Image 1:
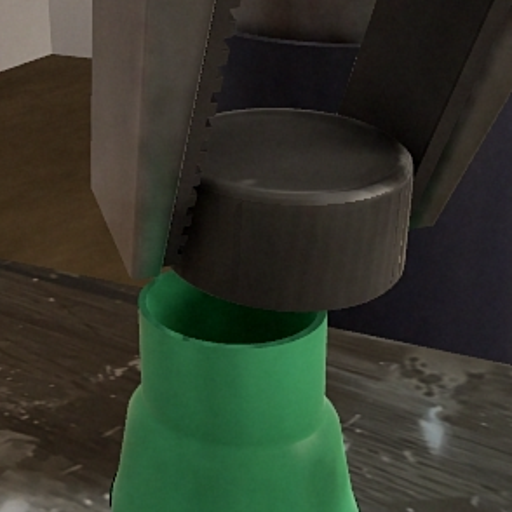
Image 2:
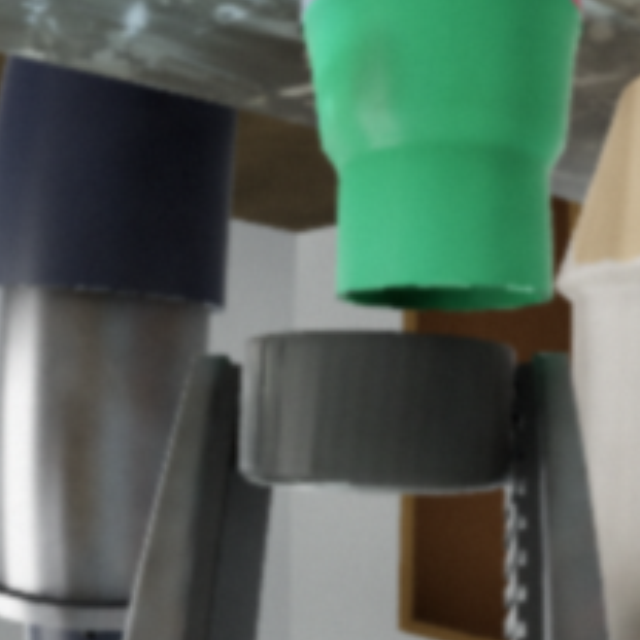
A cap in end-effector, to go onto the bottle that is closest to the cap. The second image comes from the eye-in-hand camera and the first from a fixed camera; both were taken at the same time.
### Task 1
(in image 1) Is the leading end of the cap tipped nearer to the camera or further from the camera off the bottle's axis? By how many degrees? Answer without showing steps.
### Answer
4 deg further

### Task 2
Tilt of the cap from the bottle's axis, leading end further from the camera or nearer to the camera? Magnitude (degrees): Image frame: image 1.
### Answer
4 deg further

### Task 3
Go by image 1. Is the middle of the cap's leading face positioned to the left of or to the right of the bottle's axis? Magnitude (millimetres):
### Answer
6.9 mm right

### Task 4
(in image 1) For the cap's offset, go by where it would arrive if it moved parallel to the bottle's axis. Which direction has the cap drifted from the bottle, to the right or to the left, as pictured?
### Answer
It has drifted to the right.

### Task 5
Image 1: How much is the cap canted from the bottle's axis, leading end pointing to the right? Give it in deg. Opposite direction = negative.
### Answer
-2

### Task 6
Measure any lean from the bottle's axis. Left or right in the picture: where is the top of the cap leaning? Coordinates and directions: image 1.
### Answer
Right

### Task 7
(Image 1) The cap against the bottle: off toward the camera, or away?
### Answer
away

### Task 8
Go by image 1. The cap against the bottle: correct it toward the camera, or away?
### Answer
toward the camera
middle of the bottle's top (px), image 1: (230, 301)
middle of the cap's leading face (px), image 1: (277, 250)
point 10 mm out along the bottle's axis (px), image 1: (229, 242)
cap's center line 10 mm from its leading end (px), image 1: (280, 192)
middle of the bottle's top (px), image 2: (444, 299)
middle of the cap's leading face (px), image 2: (379, 350)
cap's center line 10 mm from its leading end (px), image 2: (377, 427)
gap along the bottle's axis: 6.6 mm
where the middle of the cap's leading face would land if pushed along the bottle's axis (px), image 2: (380, 300)
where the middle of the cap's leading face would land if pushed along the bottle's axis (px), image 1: (276, 288)
